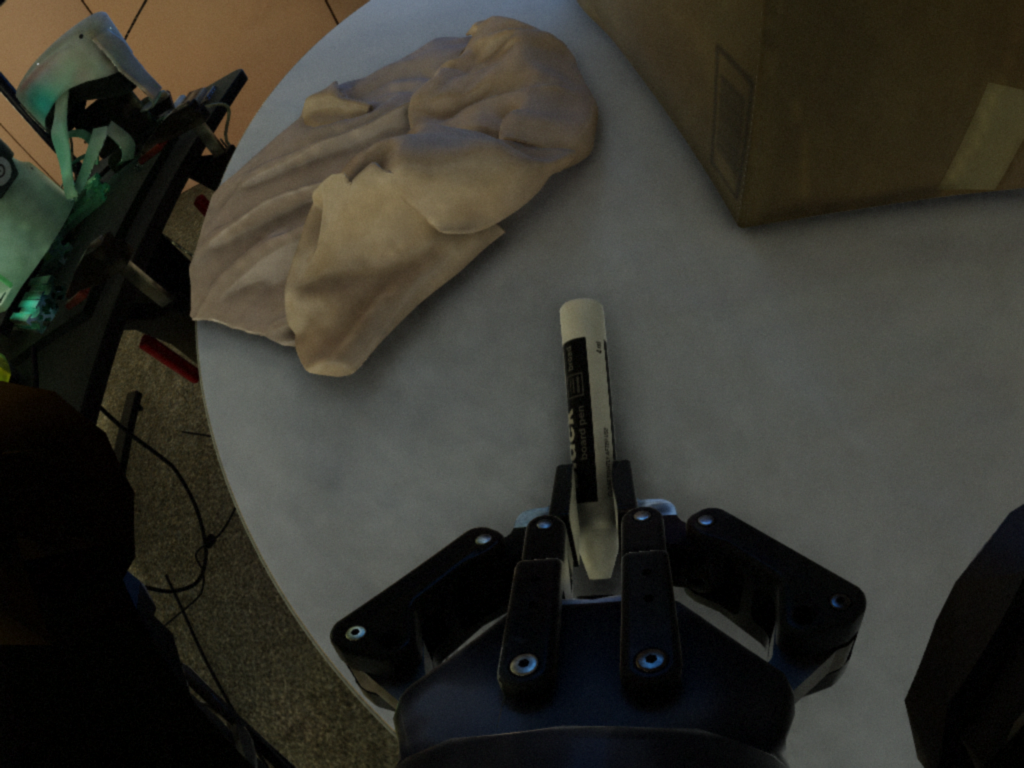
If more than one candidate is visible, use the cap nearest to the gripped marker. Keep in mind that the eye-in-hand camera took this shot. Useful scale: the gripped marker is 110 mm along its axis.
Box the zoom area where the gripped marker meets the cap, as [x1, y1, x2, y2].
[490, 430, 680, 620]
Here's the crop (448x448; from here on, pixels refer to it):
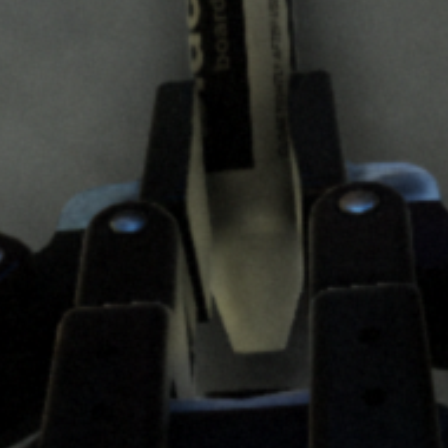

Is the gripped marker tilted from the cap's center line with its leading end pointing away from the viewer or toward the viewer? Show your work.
Leading end at (259, 349)
50 mm back along its center line: (242, 41)
If it were straight, that would be at (245, 52)
The difference has a component of 13.9 px toward the viewer
At about 1.91 px/mm, that's 13.9 / 1.91 = 7.3 mm
Its back end leans asin(7.3 / 50) = 8° that way, so its leading end points away from the viewer
=> away

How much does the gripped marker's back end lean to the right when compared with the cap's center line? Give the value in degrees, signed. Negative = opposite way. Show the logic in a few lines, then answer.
Leading end at (259, 349)
50 mm back along its center line: (242, 41)
If it were straight, that would be at (245, 52)
The difference has a component of 2.0 px to the left
At about 6.0 px/mm, that's 2.0 / 6.0 = 0.3 mm
Its back end leans asin(0.3 / 50) = 0° that way
=> 0
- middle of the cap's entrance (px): (249, 393)
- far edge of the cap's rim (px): (249, 394)
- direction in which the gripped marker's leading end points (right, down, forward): [0.03, 0.95, -0.32]
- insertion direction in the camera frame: [0.00, 0.89, -0.45]
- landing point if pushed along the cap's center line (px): (261, 392)
